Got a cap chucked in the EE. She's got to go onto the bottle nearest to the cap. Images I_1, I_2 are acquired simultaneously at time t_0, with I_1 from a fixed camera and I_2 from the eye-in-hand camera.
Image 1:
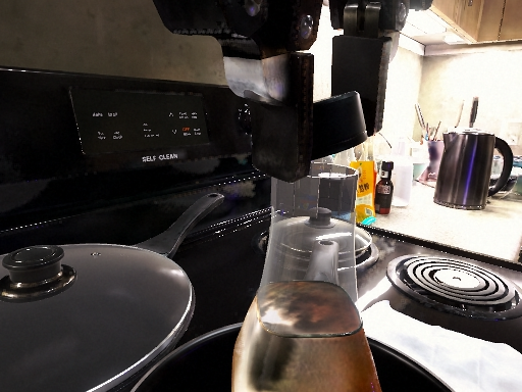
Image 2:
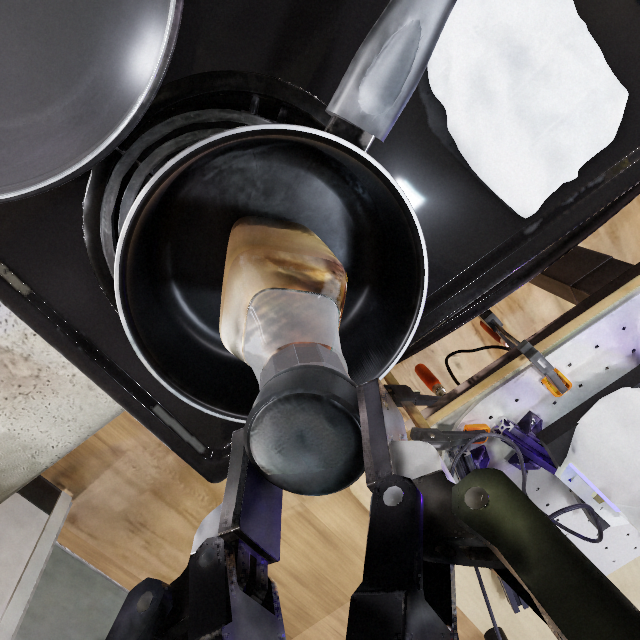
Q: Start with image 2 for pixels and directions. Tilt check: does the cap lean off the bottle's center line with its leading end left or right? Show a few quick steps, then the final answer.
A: Leading end at (313, 415)
10 mm back along its center line: (309, 430)
If it were straight, that would be at (317, 432)
The difference has a component of 7.8 px left
At about 3.11 px/mm, that's 7.8 / 3.11 = 2.5 mm
Its rear end leans asin(2.5 / 10) = 14° that way, so its leading end points right
Answer: right

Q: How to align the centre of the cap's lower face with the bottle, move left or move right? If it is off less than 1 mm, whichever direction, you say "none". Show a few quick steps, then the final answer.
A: Leading end at (313, 415), bottle at (310, 405)
Gap along the axis ≈ 6.2 mm
Pushed straight on, it lands at (310, 405)
Its miss has a component of 0.2 px right
Scale that way ≈ 2.82 px/mm
Offset = 0.2 / 2.82 = 0.1 mm
Answer: none

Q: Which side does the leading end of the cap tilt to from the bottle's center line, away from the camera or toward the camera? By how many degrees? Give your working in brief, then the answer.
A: Leading end at (313, 415)
10 mm back along its center line: (309, 430)
If it were straight, that would be at (317, 432)
The difference has a component of 3.6 px toward the camera
At about 2.56 px/mm, that's 3.6 / 2.56 = 1.4 mm
Its rear end leans asin(1.4 / 10) = 8° that way, so its leading end points away from the camera
Answer: 8 deg away

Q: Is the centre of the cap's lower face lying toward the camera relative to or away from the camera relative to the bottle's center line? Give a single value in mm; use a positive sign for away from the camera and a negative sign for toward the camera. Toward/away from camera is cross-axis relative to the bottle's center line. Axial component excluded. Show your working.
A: Image 2: leading end at (313, 415), bottle at (310, 405)
Image 1: leading end at (316, 153), bottle at (315, 168)
Let g be the gap along the axis, d the offset away from image 2's camera, and s the offset to the right in image 2
s ≈ 0.1 mm
In image 2 it looks 3.5 mm out along the axis: 0.55 g + 0.84 d = 3.5
In image 1 it looks 6.1 mm out along the axis: 0.99 g - 0.14 d + 0.1 s = 6.1
Solving: g = 6.2 mm, d = 0.1 mm
Answer: +0.1
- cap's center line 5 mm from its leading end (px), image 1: (313, 141)
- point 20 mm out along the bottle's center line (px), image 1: (318, 117)
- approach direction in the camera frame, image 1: [-0.02, 0.97, 0.25]
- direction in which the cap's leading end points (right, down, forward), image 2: [0.11, -0.29, 0.95]
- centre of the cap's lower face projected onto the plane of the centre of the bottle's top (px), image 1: (315, 169)
